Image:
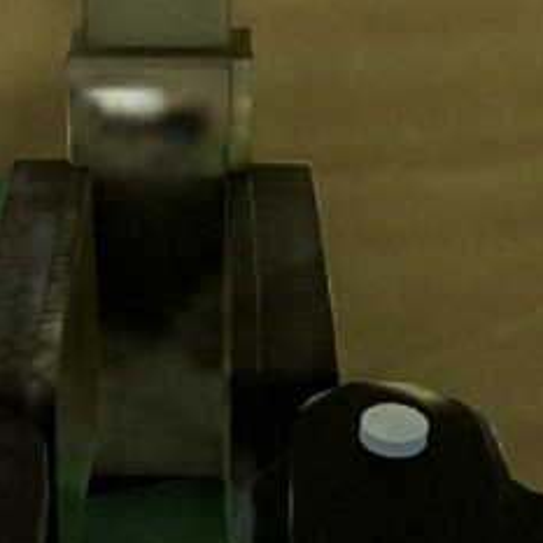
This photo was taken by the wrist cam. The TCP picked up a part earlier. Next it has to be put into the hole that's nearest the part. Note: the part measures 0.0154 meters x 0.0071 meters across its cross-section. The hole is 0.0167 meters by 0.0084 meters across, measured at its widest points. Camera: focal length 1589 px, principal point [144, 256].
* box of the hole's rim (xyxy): [51, 418, 239, 501]
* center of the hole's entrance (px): [144, 458]
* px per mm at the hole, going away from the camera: 6.4

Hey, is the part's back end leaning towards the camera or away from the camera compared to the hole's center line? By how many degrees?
0.6° towards
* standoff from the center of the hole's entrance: 0.5 mm
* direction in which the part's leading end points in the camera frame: [0.01, 0.85, 0.52]

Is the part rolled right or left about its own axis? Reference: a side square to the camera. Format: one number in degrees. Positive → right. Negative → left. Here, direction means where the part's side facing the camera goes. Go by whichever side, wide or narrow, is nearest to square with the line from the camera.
-1.8

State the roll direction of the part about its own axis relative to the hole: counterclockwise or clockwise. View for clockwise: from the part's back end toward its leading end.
clockwise
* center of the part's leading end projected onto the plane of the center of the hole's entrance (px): [163, 461]
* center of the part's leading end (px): [163, 457]

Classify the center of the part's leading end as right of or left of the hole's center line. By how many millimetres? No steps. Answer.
1.8 mm right

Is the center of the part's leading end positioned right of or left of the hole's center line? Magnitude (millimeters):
1.8 mm right

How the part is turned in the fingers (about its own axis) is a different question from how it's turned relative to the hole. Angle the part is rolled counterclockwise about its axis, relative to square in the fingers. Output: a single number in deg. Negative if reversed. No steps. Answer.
-0.5

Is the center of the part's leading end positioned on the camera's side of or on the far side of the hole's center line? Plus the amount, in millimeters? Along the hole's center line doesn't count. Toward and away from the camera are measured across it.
0.5 mm to the camera's side
